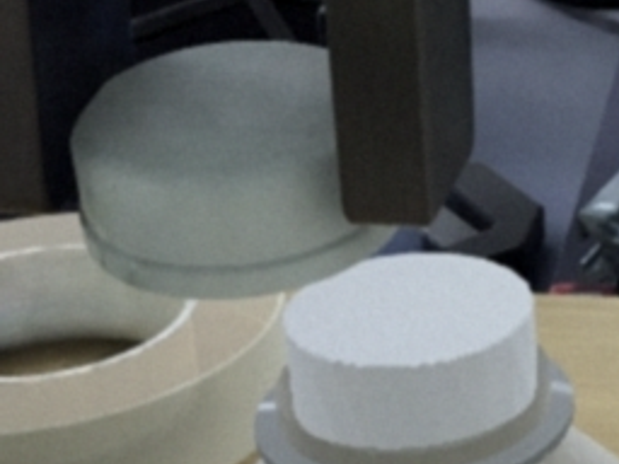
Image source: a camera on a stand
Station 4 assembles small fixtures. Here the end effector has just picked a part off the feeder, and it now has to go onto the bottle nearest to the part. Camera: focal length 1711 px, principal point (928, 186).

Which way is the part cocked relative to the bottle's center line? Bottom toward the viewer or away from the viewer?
Away
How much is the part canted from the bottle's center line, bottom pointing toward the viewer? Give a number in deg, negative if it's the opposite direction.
-7.8
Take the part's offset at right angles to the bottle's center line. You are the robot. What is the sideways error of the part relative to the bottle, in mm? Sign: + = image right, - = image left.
-13 mm
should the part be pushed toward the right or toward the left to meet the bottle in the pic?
toward the right
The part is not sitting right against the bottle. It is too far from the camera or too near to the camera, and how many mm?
Too far from the camera, by 9 mm.
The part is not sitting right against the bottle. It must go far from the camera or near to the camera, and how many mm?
Near to the camera, by 9 mm.
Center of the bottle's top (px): (410, 305)
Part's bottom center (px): (250, 212)
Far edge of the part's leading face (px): (247, 137)
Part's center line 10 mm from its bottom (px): (235, 119)
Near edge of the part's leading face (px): (254, 299)
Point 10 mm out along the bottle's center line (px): (402, 207)
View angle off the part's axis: 58.0 degrees
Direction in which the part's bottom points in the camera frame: [-0.07, 0.85, 0.53]
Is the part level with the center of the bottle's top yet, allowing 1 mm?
No
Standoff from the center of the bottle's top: 7 mm
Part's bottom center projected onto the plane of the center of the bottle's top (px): (258, 276)
